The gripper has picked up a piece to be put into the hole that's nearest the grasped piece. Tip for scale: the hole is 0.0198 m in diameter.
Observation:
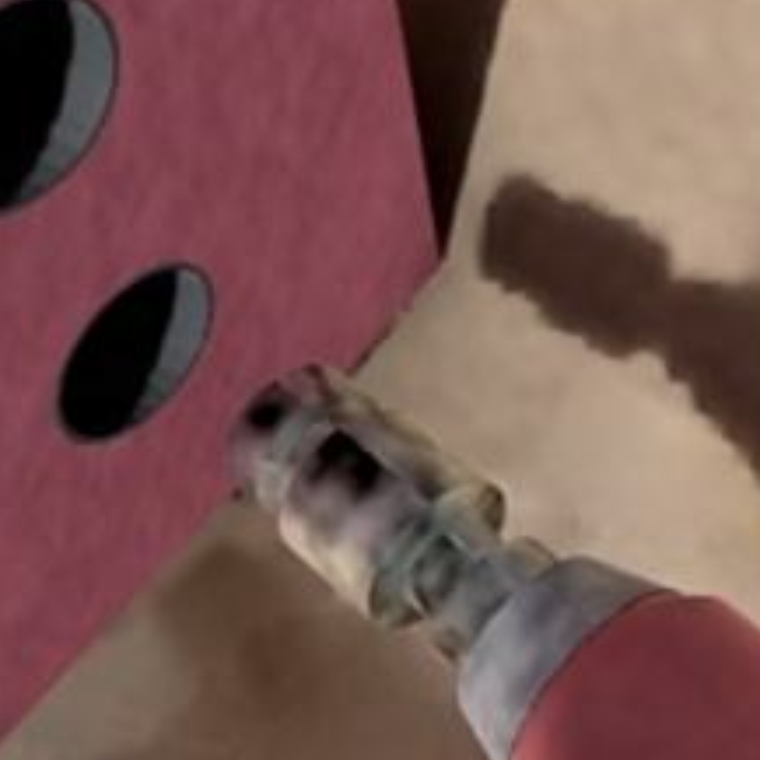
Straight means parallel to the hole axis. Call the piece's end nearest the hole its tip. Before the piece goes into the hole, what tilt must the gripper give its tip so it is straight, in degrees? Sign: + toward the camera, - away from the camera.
+10°

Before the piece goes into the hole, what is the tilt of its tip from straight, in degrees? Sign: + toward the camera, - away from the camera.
-10°

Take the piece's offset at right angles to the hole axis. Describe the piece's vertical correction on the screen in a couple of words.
Move it down

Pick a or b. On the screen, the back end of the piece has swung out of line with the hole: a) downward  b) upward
a
